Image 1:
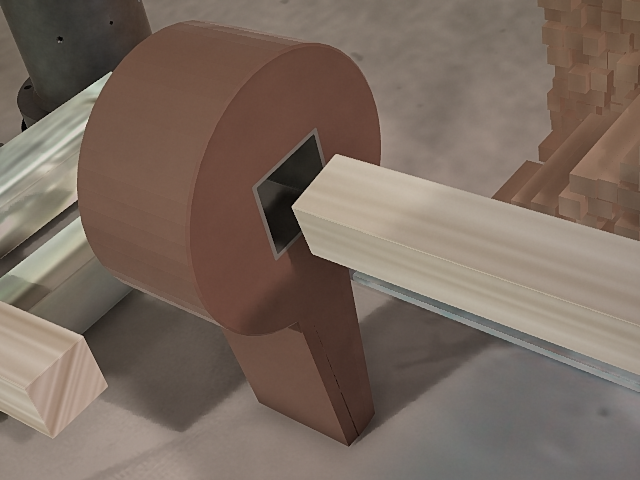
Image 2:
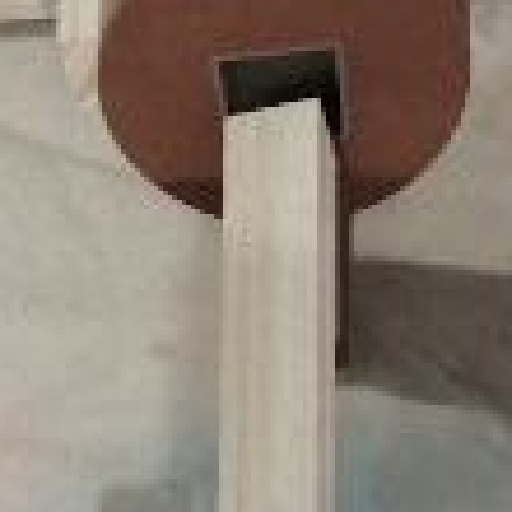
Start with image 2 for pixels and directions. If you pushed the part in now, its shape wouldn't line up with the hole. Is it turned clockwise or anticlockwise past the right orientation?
It's turned anticlockwise past it.
